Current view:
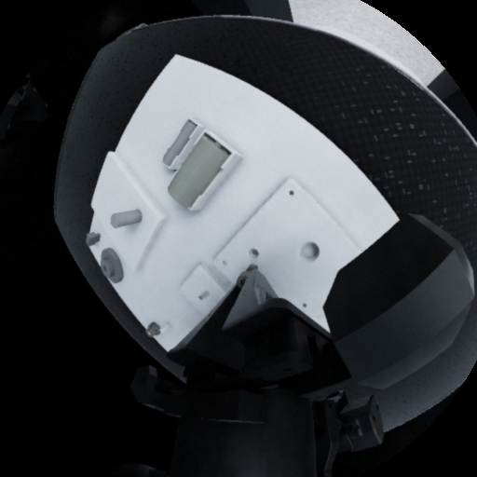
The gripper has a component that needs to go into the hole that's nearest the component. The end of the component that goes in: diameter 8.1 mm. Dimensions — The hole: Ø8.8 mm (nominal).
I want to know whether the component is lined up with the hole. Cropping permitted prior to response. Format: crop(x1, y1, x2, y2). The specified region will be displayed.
crop(210, 220, 310, 320)
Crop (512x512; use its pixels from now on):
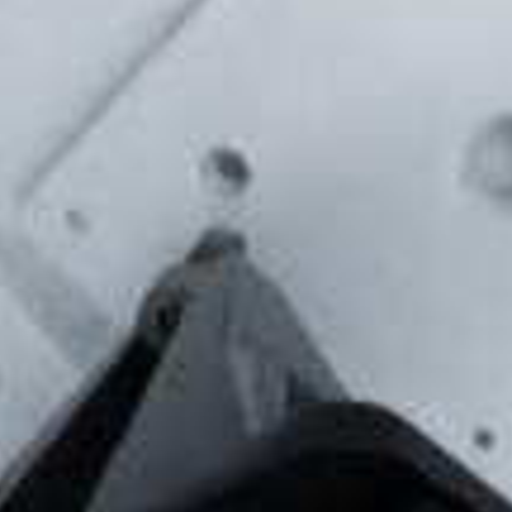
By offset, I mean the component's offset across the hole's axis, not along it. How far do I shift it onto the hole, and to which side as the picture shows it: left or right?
2.8 mm to the left
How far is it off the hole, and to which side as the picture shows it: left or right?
2.8 mm to the right
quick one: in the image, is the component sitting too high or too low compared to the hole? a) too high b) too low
b
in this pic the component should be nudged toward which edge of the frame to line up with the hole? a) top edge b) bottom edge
a
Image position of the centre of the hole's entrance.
(223, 173)
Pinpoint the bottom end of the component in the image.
(222, 245)
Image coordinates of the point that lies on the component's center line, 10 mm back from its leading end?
(208, 271)
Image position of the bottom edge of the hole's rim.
(223, 198)
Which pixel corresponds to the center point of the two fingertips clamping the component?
(211, 291)
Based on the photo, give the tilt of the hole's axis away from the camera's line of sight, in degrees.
24
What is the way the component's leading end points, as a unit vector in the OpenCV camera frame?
[0.29, -0.26, 0.92]
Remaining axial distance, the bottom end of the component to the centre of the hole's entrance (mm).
9.5 mm
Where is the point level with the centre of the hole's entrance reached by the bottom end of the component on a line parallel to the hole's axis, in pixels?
(237, 226)
